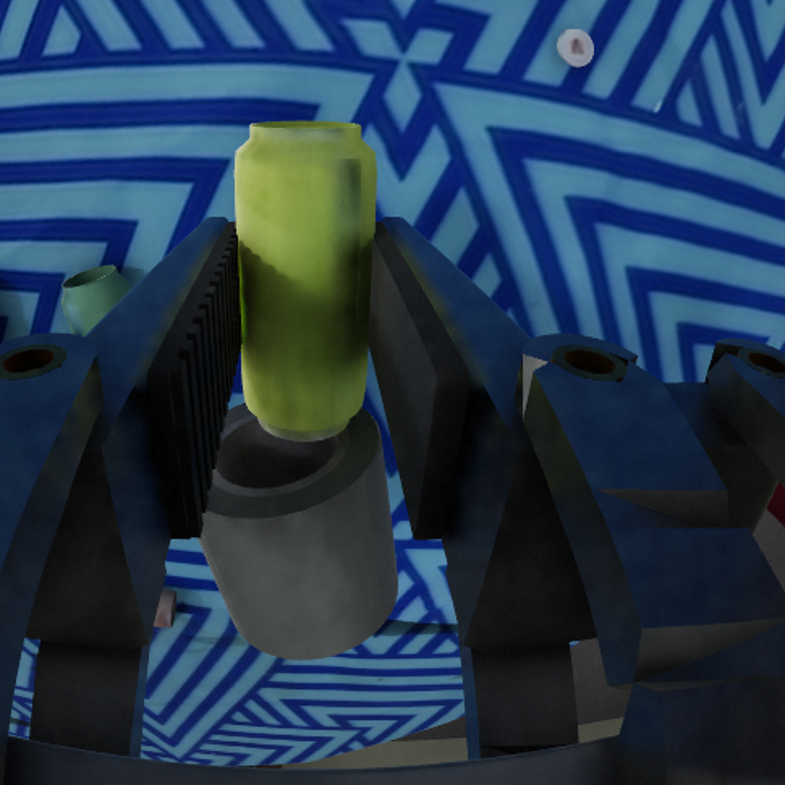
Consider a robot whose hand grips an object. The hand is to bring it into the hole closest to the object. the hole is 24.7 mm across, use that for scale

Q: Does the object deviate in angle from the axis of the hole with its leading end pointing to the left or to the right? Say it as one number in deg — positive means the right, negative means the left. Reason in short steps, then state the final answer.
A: Leading end at [303, 415]
50 mm back along its center line: [305, 159]
If it were straight, that would be at [248, 165]
The difference has a component of 56.3 px to the right
At about 5.98 px/mm, that's 56.3 / 5.98 = 9.4 mm
Its tail end leans asin(9.4 / 50) = 11° that way, so its leading end points to the left
=> -11

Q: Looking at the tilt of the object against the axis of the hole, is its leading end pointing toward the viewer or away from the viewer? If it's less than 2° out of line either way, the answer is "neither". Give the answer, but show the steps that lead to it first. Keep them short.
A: If it were straight, the object would be seen about 58° from end-on
It's seen about 57° from end-on
Its tail end leans 58 - 57 = 1° toward the viewer, so its leading end points away from the viewer
=> neither

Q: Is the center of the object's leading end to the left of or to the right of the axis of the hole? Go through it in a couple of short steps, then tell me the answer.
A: Leading end at [303, 415], hole at [275, 447]
Gap along the axis ≈ 2.7 mm
Pushed straight in, it lands at [306, 426]
Its miss has a component of 34.6 px to the right
Scale that way ≈ 5.03 px/mm
Offset = 34.6 / 5.03 = 6.9 mm
=> right

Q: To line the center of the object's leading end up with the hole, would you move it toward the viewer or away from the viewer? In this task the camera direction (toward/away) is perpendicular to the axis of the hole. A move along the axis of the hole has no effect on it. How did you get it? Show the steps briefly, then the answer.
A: Leading end at [303, 415], hole at [275, 447]
Gap along the axis ≈ 2.7 mm
Pushed straight in, it lands at [306, 426]
Its miss has a component of 13.1 px away from the viewer
Scale that way ≈ 2.82 px/mm
Offset = 13.1 / 2.82 = 4.6 mm
=> toward
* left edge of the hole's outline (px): [214, 460]
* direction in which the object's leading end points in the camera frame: [0.01, 0.89, 0.47]
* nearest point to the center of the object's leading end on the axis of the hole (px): [272, 436]
